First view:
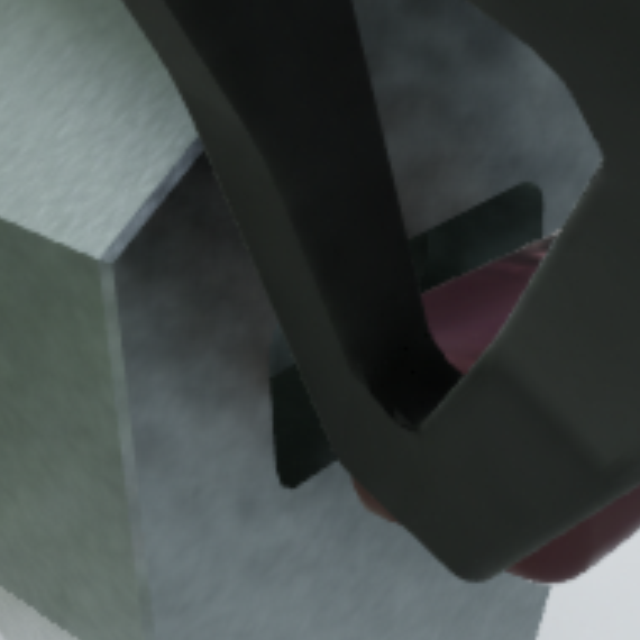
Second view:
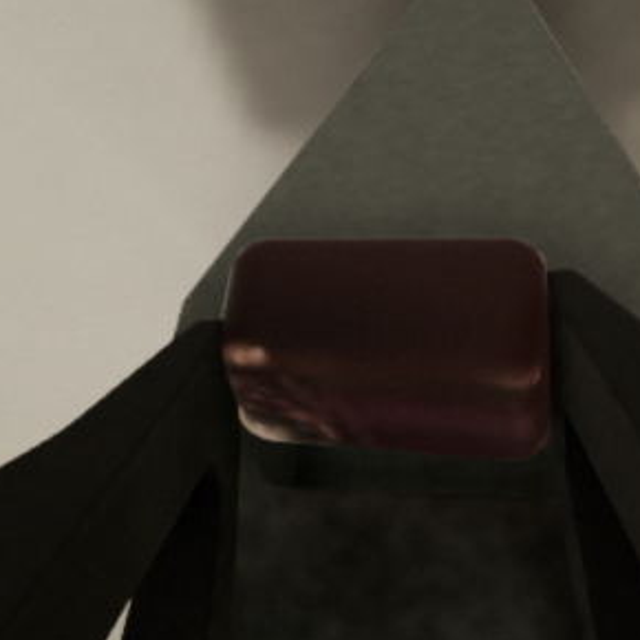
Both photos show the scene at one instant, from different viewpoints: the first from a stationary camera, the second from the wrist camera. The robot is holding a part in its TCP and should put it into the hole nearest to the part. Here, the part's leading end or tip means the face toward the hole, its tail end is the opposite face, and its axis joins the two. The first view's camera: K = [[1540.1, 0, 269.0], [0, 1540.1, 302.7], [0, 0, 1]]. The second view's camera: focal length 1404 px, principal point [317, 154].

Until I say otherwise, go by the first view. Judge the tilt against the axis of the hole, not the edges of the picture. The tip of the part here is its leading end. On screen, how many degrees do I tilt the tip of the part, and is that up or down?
7°, up
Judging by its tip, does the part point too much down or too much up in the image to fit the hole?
down
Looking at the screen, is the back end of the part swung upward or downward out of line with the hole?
upward
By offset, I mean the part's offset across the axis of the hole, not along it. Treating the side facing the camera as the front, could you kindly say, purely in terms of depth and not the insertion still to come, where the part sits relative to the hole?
Behind it
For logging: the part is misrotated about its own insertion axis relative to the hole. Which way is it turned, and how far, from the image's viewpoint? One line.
clockwise 2 degrees
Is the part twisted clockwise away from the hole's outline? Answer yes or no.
Yes
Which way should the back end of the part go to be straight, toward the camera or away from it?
Away from the camera, by 7°.
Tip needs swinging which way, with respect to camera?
Toward the camera.
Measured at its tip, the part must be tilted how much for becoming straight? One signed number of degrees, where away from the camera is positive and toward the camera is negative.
-7°
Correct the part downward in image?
No
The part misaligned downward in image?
Yes
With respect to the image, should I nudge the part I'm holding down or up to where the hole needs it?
up
